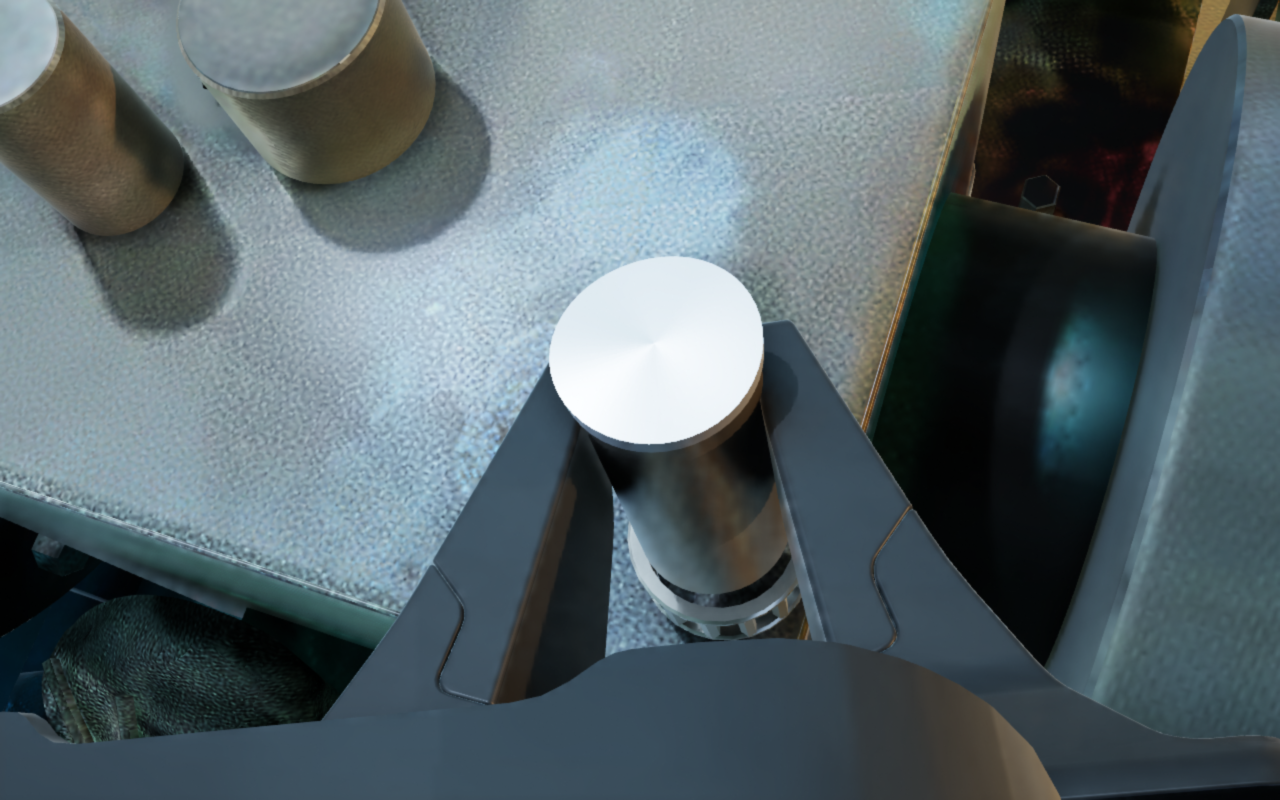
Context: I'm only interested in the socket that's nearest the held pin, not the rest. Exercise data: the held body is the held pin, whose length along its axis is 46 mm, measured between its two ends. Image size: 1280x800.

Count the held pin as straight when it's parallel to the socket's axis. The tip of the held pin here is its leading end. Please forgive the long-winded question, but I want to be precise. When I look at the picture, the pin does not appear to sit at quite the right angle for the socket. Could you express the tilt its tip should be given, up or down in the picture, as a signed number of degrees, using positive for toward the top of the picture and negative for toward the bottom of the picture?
+9°
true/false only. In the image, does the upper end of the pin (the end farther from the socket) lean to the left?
true
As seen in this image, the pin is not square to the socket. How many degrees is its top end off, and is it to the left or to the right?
3 degrees, to the left
